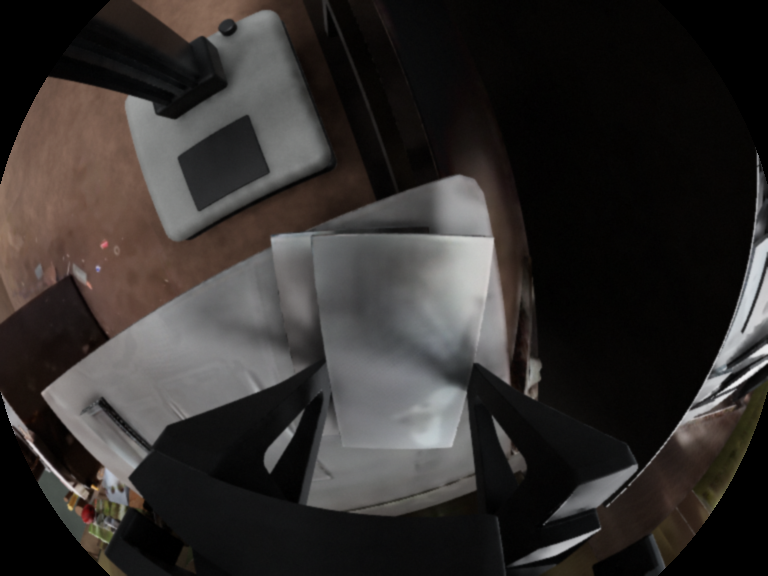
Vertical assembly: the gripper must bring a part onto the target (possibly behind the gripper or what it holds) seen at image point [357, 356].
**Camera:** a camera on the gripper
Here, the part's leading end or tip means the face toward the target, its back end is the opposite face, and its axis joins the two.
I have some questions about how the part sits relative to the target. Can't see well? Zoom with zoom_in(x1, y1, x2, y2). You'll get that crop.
zoom_in(130, 110, 590, 570)
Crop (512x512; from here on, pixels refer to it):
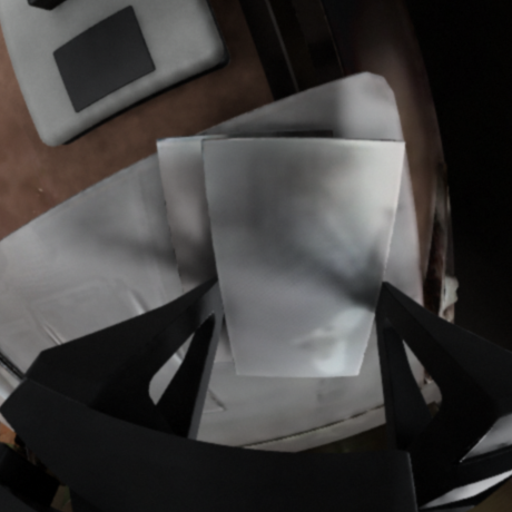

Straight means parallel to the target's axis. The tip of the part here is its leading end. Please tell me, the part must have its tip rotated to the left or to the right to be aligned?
To the left.

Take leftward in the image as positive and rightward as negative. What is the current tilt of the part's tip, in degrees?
-10°

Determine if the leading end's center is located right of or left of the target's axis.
Right

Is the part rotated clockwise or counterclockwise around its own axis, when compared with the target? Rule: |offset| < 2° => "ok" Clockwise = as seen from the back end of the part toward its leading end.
ok

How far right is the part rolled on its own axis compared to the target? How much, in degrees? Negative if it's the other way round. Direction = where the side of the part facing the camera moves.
0

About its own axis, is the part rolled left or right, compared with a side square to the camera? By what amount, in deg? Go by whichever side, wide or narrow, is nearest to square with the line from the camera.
2° right

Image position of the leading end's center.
(300, 289)

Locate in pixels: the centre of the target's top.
(253, 274)

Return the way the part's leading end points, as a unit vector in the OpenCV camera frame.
[0.03, -0.41, 0.91]

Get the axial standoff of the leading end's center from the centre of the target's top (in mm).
13

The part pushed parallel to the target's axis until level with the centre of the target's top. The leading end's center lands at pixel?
(294, 269)
